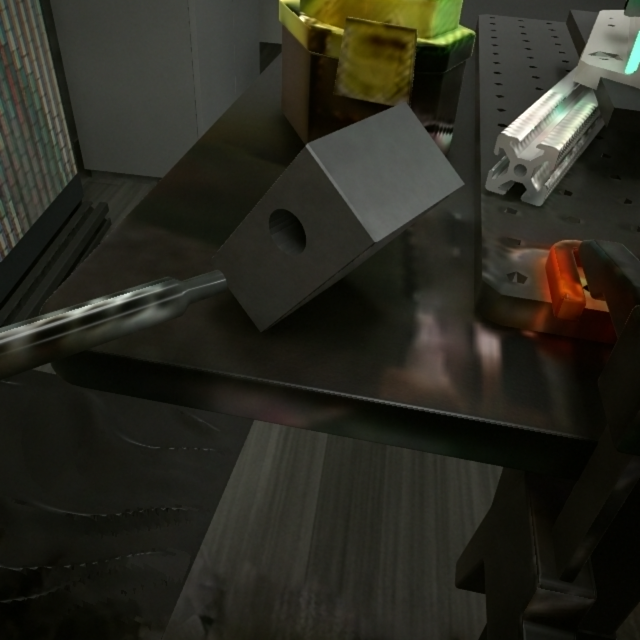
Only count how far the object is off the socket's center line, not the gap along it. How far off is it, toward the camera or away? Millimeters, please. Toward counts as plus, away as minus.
+1.4 mm
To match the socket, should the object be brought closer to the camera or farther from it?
Farther
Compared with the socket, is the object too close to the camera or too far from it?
Too close
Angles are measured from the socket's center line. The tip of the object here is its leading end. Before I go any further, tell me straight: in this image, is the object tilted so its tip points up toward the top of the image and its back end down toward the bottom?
No
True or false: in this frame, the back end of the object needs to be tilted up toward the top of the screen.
False
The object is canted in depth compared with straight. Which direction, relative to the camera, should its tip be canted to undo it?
Away from the camera
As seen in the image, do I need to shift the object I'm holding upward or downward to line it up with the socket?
upward
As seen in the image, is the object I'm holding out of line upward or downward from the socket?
downward
